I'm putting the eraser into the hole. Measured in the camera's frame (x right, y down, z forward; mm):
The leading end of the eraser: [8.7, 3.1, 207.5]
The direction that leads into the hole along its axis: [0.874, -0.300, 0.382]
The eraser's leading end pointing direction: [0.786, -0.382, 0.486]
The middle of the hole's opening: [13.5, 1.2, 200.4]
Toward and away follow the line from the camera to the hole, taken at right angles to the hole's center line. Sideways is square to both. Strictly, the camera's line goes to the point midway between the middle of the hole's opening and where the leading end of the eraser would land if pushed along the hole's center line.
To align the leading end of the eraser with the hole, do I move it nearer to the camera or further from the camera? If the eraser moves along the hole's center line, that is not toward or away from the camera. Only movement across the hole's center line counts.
nearer

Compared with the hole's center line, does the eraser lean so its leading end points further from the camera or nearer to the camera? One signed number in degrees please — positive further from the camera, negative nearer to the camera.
7

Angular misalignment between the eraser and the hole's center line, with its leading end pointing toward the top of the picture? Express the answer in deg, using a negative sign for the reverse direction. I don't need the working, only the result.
6
